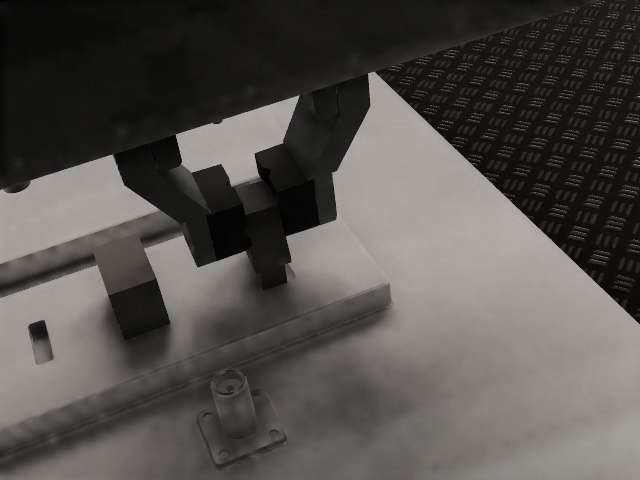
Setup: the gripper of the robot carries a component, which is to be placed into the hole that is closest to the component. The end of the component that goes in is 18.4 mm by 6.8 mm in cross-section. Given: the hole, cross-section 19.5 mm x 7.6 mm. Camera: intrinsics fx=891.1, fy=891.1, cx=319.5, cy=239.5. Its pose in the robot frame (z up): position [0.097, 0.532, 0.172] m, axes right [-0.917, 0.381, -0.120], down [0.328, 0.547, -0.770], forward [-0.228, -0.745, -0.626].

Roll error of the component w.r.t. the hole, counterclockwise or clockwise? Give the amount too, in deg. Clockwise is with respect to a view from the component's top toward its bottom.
clockwise, 3°

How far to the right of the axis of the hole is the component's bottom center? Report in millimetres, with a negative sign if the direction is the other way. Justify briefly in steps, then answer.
Bottom at [264, 262], hole at [271, 261]
Gap along the axis ≈ 1.9 mm
Pushed straight in, it lands at [265, 267]
Its miss has a component of 6.5 px left
Scale that way ≈ 3.64 px/mm
Offset = 6.5 / 3.64 = 1.8 mm
Answer: -1.8

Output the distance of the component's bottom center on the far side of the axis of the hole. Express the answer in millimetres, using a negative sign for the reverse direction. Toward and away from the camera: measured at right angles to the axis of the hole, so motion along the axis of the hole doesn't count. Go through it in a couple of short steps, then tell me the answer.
Bottom at [264, 262], hole at [271, 261]
Gap along the axis ≈ 1.9 mm
Pushed straight in, it lands at [265, 267]
Its miss has a component of 5.0 px to the near side
Scale that way ≈ 2.33 px/mm
Offset = 5.0 / 2.33 = 2.1 mm
Answer: -2.1

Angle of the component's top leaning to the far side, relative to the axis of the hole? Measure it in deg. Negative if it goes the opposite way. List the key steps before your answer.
Bottom at [264, 262]
20 mm back along its center line: [256, 212]
If it were straight, that would be at [252, 203]
The difference has a component of 8.2 px to the near side
At about 2.29 px/mm, that's 8.2 / 2.29 = 3.6 mm
Its top leans asin(3.6 / 20) = 10° that way, so its bottom points to the far side
Answer: -10

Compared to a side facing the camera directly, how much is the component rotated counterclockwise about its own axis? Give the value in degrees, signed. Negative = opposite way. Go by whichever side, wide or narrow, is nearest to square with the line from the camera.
12

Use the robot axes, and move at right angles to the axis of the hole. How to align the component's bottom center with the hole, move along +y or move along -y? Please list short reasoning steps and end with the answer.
Move right ≈ 1.8 mm, along [-0.98, 0.22, 0.00]
Move to the far side ≈ 2.2 mm, along [-0.22, -0.98, 0.00]
y: 1.8 × 0.22 + 2.2 × -0.98 = -1.8 mm
Answer: -y

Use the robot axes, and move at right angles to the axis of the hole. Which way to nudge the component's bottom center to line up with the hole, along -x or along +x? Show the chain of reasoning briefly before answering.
Move right ≈ 1.8 mm, along [-0.98, 0.22, 0.00]
Move to the far side ≈ 2.2 mm, along [-0.22, -0.98, 0.00]
x: 1.8 × -0.98 + 2.2 × -0.22 = -2.2 mm
Answer: -x

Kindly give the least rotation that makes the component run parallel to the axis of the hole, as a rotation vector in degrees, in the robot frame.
[10, 0, 0]

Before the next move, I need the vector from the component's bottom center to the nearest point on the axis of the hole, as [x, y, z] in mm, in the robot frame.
[-2.2, -1.7, 0.0]

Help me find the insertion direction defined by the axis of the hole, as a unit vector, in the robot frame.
[0.00, 0.00, -1.00]

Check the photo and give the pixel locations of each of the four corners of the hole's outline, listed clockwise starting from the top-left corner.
[246, 246], [271, 237], [296, 277], [270, 286]

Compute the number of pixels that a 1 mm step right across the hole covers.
3.6

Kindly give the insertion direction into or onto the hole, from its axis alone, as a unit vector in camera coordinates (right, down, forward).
[0.12, 0.77, 0.63]

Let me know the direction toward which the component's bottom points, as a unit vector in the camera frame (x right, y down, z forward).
[0.06, 0.66, 0.75]
